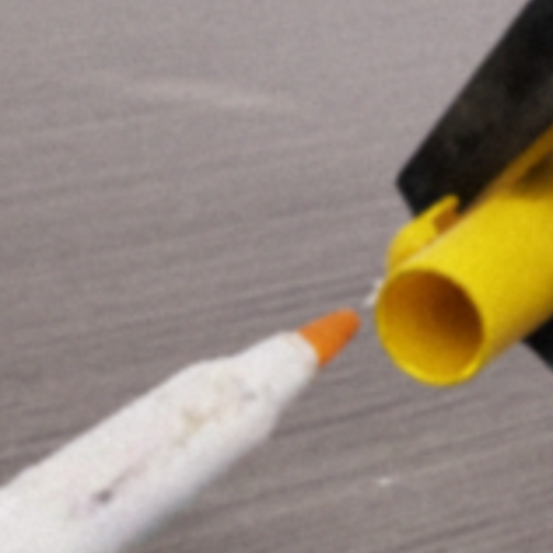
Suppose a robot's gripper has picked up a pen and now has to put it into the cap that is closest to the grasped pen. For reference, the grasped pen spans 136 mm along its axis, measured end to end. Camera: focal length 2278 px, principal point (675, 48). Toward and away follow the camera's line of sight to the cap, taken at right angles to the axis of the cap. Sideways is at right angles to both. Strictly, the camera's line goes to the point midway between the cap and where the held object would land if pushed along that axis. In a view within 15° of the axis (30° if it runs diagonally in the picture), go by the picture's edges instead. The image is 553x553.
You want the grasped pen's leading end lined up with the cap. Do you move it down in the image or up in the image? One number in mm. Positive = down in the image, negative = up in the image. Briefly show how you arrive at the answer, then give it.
Leading end at (354, 317), cap at (430, 326)
Gap along the axis ≈ 8.5 mm
Pushed straight in, it lands at (407, 279)
Its miss has a component of 51.1 px up in the image
Scale that way ≈ 12.35 px/mm
Offset = 51.1 / 12.35 = 4.1 mm
Final answer: 4.1
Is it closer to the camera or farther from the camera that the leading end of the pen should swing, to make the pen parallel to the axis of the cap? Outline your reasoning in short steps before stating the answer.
Leading end at (354, 317)
30 mm back along its center line: (87, 507)
If it were straight, that would be at (122, 480)
The difference has a component of 47.1 px farther from the camera
At about 11.17 px/mm, that's 47.1 / 11.17 = 4.2 mm
Its back end leans asin(4.2 / 30) = 8° that way, so its leading end points closer to the camera
Final answer: Farther
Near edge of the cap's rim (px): (468, 298)
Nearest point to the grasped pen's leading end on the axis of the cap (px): (378, 365)
